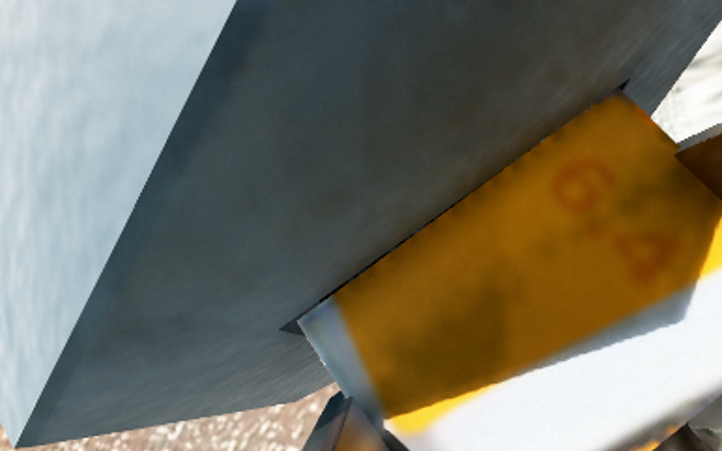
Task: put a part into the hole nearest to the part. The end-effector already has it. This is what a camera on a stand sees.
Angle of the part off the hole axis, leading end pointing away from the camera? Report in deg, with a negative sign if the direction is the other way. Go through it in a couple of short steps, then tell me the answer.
If it were straight, the part would be seen about 75° from end-on
It's seen about 71° from end-on
Its tail end leans 75 - 71 = 4° toward the camera, so its leading end points away from the camera
=> +4
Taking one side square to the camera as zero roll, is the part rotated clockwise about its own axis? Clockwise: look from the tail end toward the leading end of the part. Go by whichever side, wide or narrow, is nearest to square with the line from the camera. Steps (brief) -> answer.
Across its leading end, its midline runs from [336, 334] to [593, 145]
Square to the camera, that would run from [349, 336] to [598, 129]
So it's rolled about 10° clockwise
=> yes
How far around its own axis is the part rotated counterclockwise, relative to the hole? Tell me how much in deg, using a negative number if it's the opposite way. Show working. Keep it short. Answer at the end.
Across its leading end, its midline runs from [336, 334] to [593, 145]
Matched to the hole, that would run from [334, 333] to [591, 149]
So it's rolled about 2° counterclockwise
=> +2
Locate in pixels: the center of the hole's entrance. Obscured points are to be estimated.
[463, 238]
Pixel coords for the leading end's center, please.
[467, 237]
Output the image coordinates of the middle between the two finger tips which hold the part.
[526, 327]
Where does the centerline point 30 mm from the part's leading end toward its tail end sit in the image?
[599, 400]
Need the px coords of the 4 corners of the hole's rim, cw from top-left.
[277, 329], [631, 77], [568, 187], [351, 347]
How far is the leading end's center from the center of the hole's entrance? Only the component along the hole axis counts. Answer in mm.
1.0 mm
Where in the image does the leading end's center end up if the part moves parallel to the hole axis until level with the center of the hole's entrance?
[463, 232]
